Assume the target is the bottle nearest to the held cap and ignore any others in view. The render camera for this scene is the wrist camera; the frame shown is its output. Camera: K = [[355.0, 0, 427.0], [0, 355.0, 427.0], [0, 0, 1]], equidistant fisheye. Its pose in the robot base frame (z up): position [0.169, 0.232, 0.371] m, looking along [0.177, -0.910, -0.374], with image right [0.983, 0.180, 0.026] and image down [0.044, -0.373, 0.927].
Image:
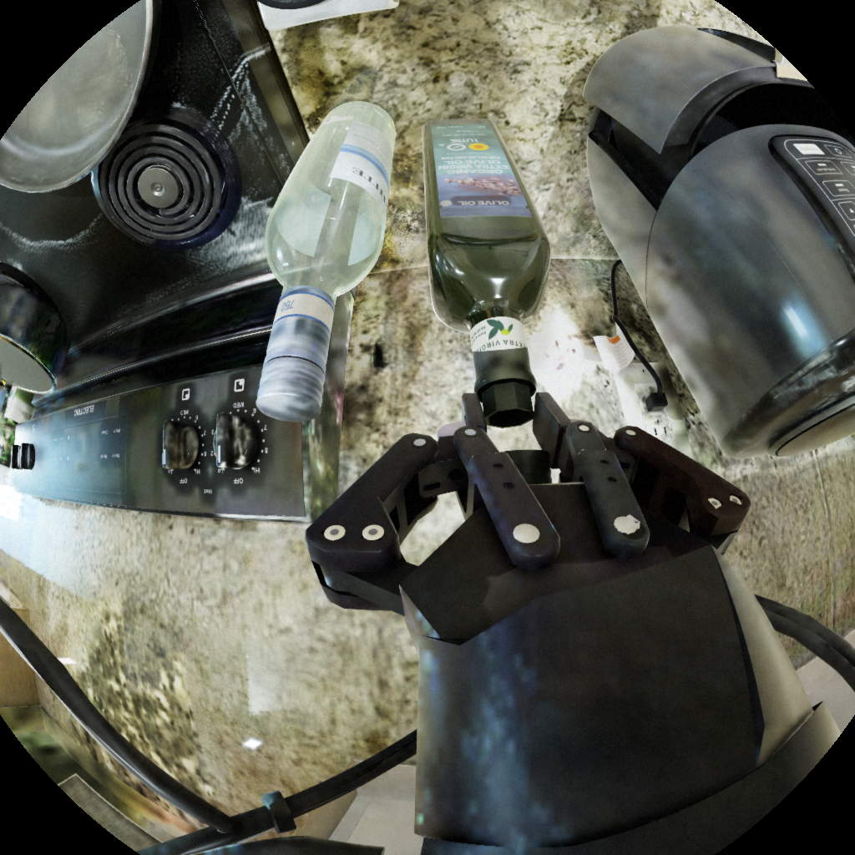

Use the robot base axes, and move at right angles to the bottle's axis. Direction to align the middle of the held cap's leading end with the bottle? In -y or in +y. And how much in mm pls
-y, 10.9 mm
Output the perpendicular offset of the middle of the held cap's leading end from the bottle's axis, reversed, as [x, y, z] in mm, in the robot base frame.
[4.8, -10.9, 0.0]
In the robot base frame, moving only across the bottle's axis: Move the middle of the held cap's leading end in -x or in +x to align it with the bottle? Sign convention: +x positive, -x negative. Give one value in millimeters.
4.8
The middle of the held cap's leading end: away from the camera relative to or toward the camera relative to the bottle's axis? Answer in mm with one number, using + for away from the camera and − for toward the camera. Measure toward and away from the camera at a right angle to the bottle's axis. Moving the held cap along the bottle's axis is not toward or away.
-11.9
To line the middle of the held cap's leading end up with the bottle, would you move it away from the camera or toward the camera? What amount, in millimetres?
away, 11.9 mm
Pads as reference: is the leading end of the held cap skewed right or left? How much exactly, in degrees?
Hard to tell from this view: somewhere between 12° left and 18° right. I'd look again from closer, or from another side.
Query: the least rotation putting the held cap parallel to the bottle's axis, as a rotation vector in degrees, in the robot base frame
[-8, -1, 0]
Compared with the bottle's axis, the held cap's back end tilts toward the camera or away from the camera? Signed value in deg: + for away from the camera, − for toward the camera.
8
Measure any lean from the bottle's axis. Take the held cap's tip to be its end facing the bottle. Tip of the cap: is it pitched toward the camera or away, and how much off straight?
Toward, 8°
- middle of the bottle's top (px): (509, 418)
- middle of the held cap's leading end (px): (514, 456)
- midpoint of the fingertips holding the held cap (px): (505, 410)
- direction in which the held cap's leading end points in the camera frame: [-0.03, -0.97, 0.24]
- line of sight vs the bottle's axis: 68°
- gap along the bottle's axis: 22.8 mm
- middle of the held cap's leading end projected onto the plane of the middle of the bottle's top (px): (508, 408)
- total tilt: 8°
